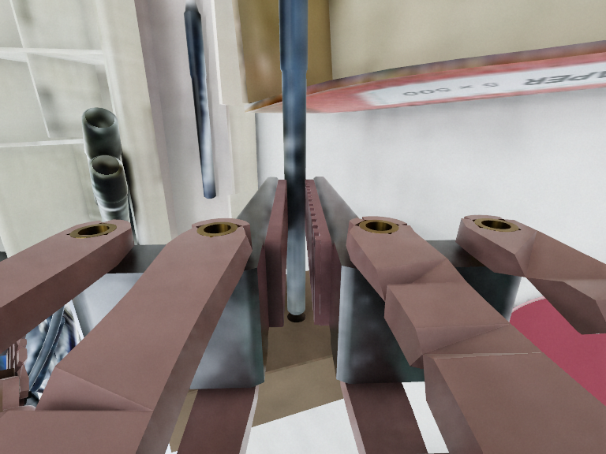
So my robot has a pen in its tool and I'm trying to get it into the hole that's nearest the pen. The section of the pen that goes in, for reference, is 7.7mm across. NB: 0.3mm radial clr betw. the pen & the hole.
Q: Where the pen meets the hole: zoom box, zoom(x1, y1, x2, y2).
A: zoom(240, 250, 350, 360)
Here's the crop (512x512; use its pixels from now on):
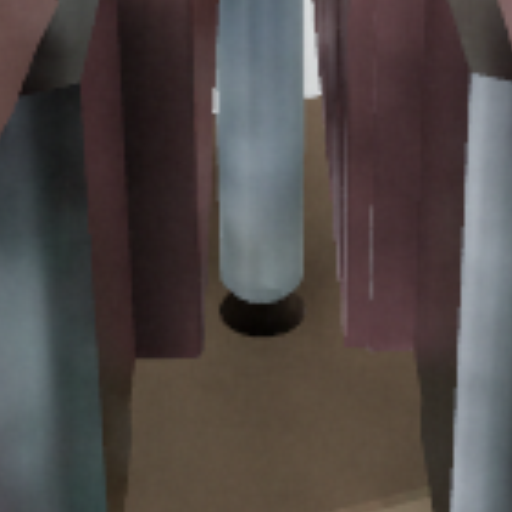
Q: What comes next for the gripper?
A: Tilt the pen's back end 4 degrees to the far side, pivoting on its leading end. Shift the pen 2.5 mm to the far side. Then slide it straight in.
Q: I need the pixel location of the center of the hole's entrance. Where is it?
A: (262, 309)
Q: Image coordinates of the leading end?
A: (262, 281)
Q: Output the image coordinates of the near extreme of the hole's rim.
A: (262, 337)
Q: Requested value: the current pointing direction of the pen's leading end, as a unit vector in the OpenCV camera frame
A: [0.00, 0.91, 0.42]
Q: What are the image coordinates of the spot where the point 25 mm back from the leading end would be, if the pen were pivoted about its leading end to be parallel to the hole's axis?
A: (262, 42)
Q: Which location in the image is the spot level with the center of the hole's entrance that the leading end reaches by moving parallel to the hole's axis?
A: (262, 325)
